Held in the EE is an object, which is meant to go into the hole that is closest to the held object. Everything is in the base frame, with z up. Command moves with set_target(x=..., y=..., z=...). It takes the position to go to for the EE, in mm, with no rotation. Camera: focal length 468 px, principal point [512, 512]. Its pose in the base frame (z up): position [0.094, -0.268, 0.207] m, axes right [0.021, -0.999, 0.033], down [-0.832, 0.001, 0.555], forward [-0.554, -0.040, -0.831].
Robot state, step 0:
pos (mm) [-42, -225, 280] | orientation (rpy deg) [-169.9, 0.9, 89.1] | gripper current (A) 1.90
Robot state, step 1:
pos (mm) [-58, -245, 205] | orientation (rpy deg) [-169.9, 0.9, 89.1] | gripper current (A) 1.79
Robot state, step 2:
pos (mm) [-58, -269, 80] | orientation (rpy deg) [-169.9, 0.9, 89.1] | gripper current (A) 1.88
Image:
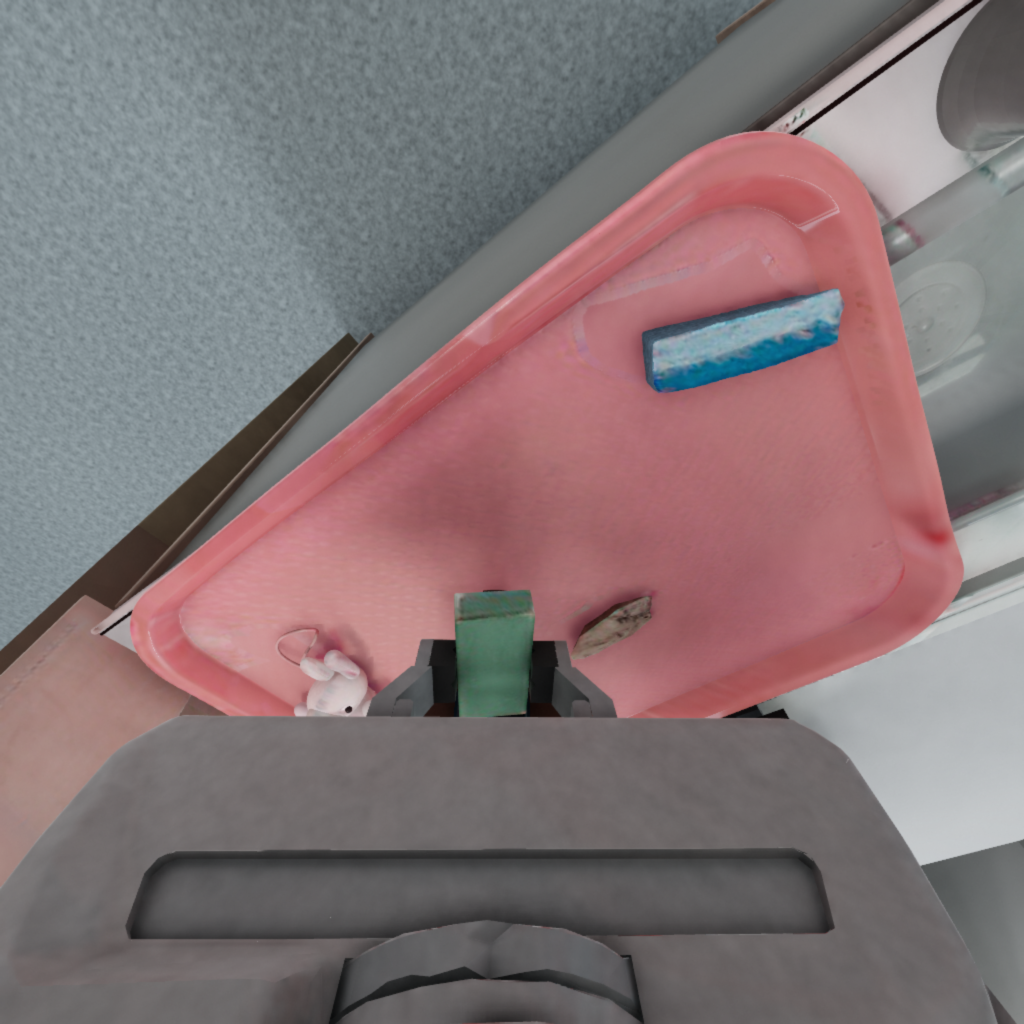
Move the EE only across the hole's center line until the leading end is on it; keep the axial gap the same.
set_target(x=-58, y=-269, z=80)

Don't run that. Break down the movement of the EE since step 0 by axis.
[-16, -44, -200]

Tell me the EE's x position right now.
-58
